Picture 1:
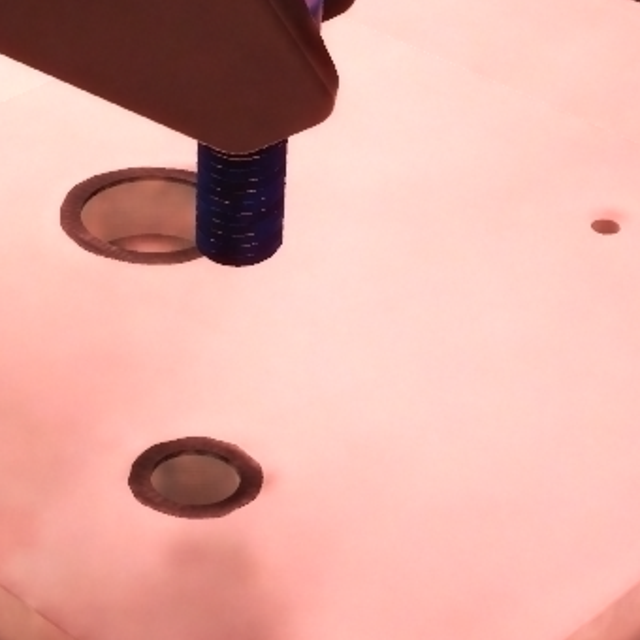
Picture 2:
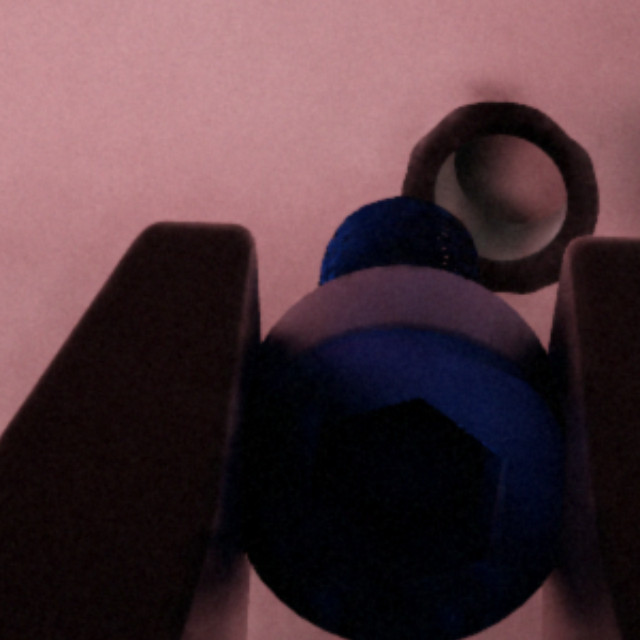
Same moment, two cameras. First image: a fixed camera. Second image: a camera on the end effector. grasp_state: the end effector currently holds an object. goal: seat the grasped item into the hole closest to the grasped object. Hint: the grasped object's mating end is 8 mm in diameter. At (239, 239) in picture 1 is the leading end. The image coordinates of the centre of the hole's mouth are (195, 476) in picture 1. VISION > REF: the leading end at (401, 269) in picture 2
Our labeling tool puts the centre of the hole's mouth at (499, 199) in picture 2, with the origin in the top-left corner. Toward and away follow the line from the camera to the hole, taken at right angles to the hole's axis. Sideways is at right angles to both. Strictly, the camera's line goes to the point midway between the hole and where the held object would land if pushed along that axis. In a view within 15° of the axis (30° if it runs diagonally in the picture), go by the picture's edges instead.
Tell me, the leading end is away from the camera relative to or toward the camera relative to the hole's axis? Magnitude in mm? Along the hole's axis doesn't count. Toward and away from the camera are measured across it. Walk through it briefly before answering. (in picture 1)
Picture 1: leading end at (239, 239), hole at (195, 476)
Picture 2: leading end at (401, 269), hole at (499, 199)
Let g be the gap along the axis, d the offset away from picture 1's camera, and s the offset to the right in picture 1
s ≈ 3.4 mm
In picture 1 it looks 21.8 mm out along the axis: 0.79 g + 0.62 d - 0.01 s = 21.8
In picture 2 it looks -3.1 mm across the axis (right is positive): -0.88 d - 0.48 s = -3.1
Solving: g = 26.3 mm, d = 1.7 mm
Answer: 1.7 mm away
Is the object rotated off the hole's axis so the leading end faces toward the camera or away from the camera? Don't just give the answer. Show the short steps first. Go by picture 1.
If it were straight, the object would be seen about 58° from end-on
It's seen about 48° from end-on
Its back end leans 58 - 48 = 10° toward the camera, so its leading end points away from the camera
Answer: away
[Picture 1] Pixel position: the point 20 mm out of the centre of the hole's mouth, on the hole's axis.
(200, 306)
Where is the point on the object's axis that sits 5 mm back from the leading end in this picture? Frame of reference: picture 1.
(240, 198)
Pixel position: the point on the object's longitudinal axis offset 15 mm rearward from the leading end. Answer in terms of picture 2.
(401, 370)
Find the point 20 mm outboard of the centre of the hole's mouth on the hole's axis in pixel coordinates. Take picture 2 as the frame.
(457, 292)
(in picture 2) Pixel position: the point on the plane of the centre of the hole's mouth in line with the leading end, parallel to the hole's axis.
(469, 152)
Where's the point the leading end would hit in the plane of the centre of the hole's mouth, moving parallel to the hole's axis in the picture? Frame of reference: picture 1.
(229, 467)
